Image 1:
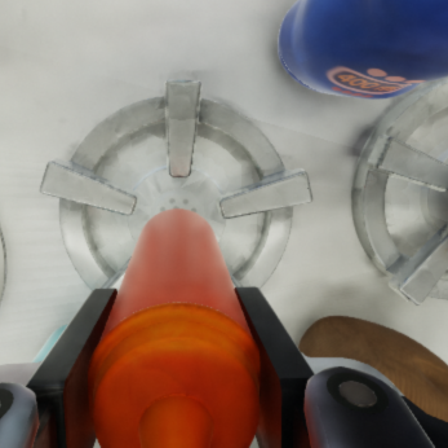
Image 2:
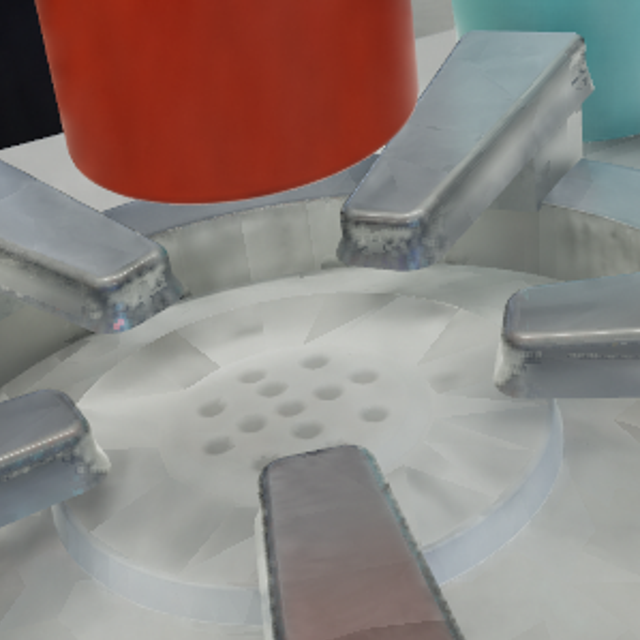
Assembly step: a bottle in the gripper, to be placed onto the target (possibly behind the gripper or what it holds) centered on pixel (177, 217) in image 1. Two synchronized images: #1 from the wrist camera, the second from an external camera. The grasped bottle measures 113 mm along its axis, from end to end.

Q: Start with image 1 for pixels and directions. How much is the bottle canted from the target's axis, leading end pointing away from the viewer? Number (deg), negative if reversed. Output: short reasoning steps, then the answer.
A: Leading end at (177, 246)
50 mm back along its center line: (177, 298)
If it were straight, that would be at (178, 303)
The difference has a component of 4.9 px toward the viewer
At about 3.1 px/mm, that's 4.9 / 3.1 = 1.6 mm
Its tail end leans asin(1.6 / 50) = 2° that way, so its leading end points away from the viewer
=> 2
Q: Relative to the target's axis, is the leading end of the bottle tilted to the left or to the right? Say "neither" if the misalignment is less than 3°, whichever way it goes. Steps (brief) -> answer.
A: Leading end at (177, 246)
50 mm back along its center line: (177, 298)
If it were straight, that would be at (178, 303)
The difference has a component of 1.8 px to the left
At about 3.33 px/mm, that's 1.8 / 3.33 = 0.5 mm
Its tail end leans asin(0.5 / 50) = 1° that way, so its leading end points to the right
=> neither
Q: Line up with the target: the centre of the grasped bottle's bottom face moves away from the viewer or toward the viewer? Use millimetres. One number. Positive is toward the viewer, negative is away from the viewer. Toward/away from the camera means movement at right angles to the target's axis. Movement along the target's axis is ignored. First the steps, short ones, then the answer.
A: Image 1: leading end at (177, 246), target at (177, 217)
Image 2: leading end at (241, 122), target at (291, 405)
Let g be the gap along the axis, d the offset away from image 1's camera, and s the offset to the right in image 1
s ≈ -0.4 mm
In image 1 it looks 12.9 mm out along the axis: 0.25 g + 0.97 d = 12.9
In image 2 it looks 29.0 mm out along the axis: 0.84 g + 0.54 d - 0.07 s = 29.0
Solving: g = 31.1 mm, d = 5.3 mm
=> 5.3
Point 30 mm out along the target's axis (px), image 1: (177, 234)
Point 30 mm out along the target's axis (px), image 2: (249, 155)
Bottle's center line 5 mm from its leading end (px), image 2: (234, 76)
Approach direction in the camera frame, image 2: [0.21, 0.79, 0.58]
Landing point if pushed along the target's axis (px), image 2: (285, 381)
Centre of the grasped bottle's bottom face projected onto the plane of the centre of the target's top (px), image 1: (176, 226)
